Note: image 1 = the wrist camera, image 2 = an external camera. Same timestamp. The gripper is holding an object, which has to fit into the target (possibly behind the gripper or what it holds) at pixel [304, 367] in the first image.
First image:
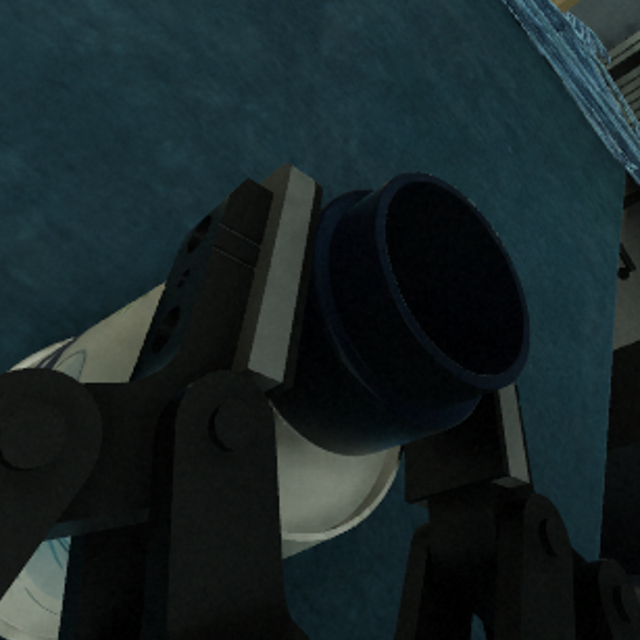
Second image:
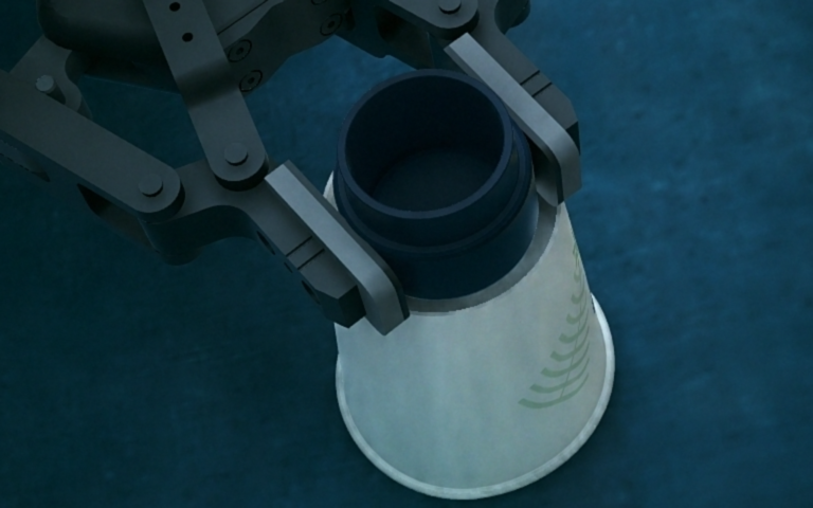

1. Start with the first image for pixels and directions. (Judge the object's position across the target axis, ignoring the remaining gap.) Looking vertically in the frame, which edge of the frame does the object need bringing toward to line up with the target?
The bottom edge

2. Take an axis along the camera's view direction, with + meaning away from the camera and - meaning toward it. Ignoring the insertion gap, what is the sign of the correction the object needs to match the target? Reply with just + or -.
-

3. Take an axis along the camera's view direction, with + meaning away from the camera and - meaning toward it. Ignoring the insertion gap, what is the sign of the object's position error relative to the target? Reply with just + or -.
+
